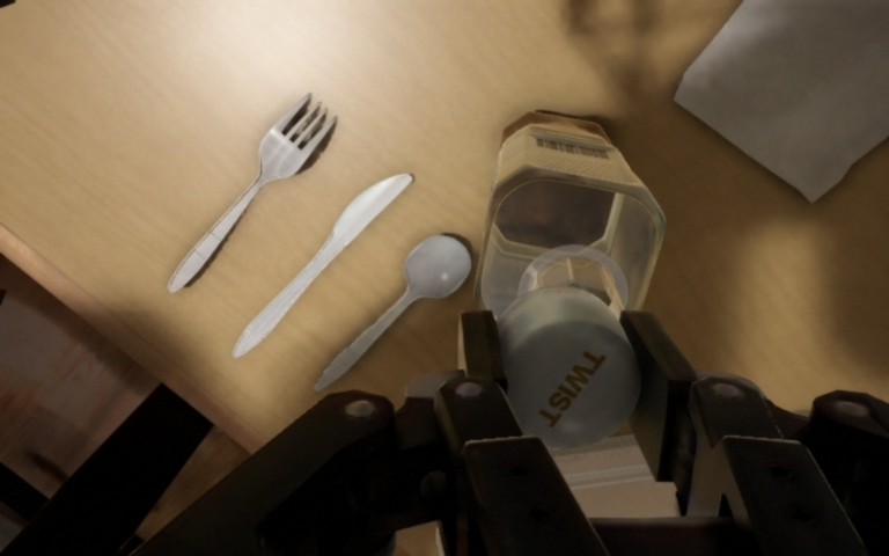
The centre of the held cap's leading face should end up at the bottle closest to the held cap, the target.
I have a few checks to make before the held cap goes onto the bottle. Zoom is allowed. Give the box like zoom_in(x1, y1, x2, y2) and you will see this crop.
zoom_in(430, 210, 730, 510)
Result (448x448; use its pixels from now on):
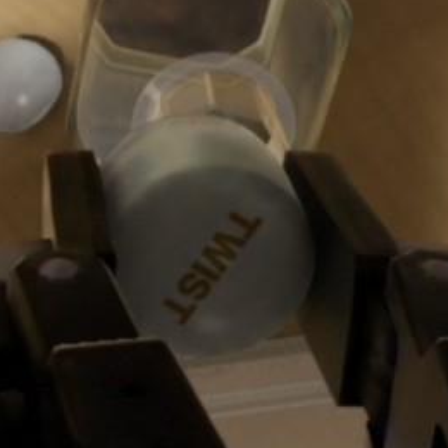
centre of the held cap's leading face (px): [185, 209]
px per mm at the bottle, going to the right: 5.6
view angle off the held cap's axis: 22.9 degrees
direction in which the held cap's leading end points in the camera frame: [0.00, -0.27, 0.96]
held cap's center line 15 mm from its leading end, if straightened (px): [190, 254]
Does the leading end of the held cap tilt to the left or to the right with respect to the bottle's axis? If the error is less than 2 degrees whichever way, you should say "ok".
left
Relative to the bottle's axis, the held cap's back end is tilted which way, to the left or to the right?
right
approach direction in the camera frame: [0.10, -0.34, 0.93]
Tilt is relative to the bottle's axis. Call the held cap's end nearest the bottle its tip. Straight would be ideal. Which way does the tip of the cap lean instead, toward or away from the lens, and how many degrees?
Away from the lens, 3.3°
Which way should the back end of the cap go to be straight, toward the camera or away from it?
Away from the camera, by 3.3°.
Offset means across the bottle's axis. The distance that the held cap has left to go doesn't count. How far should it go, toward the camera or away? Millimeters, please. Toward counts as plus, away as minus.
-6 mm
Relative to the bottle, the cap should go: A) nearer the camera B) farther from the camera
B
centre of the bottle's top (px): [219, 170]
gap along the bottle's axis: 28 mm
